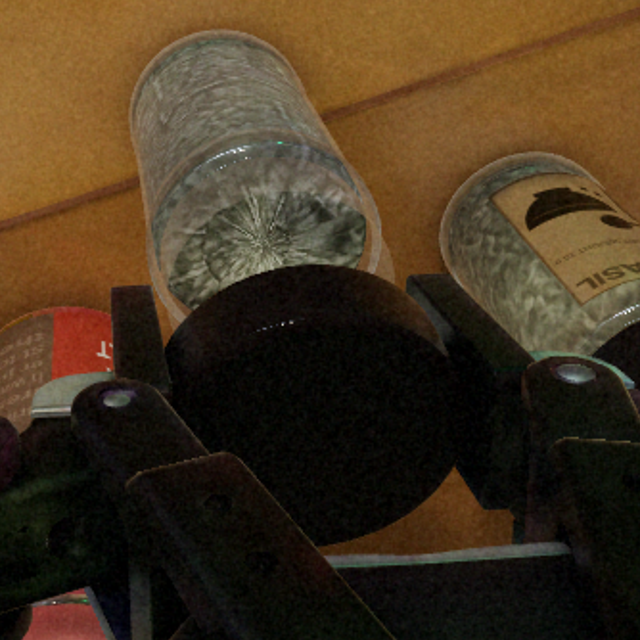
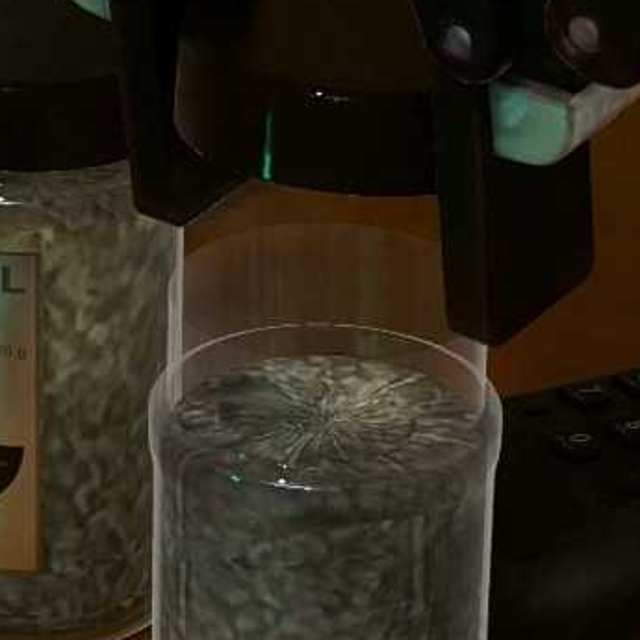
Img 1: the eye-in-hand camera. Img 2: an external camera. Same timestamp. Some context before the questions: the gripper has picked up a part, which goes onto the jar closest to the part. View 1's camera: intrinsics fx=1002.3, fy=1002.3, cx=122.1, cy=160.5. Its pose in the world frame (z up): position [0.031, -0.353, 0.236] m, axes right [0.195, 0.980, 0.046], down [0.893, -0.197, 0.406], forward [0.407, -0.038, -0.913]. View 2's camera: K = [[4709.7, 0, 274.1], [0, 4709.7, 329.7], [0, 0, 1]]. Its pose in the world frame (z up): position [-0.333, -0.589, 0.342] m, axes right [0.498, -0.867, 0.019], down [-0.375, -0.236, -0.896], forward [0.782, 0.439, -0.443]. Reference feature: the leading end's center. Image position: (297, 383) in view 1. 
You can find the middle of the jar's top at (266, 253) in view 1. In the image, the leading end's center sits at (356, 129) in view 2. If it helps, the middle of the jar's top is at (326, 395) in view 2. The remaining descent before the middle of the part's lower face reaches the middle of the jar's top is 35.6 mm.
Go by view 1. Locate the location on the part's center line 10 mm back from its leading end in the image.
(311, 429)

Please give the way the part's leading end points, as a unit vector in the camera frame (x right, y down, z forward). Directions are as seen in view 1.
[-0.05, -0.47, 0.88]

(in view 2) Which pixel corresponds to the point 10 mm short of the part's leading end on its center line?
(362, 52)

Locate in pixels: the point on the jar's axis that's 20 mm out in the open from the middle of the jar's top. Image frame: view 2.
(330, 250)

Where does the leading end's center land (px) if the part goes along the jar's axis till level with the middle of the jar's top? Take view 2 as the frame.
(349, 390)

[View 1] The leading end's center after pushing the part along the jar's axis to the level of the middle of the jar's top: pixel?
(258, 267)

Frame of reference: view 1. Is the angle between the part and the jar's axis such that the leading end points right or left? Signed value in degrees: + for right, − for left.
1

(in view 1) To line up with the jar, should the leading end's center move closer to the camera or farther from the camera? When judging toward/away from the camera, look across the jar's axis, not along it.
closer

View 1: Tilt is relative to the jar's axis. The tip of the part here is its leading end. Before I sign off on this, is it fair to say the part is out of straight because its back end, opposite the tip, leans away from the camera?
Yes

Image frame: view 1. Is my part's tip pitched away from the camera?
No.

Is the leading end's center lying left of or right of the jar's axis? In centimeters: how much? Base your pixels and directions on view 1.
left, 0.22 cm

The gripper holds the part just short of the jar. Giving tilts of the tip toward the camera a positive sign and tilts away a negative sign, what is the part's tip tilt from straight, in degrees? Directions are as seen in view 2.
+3°
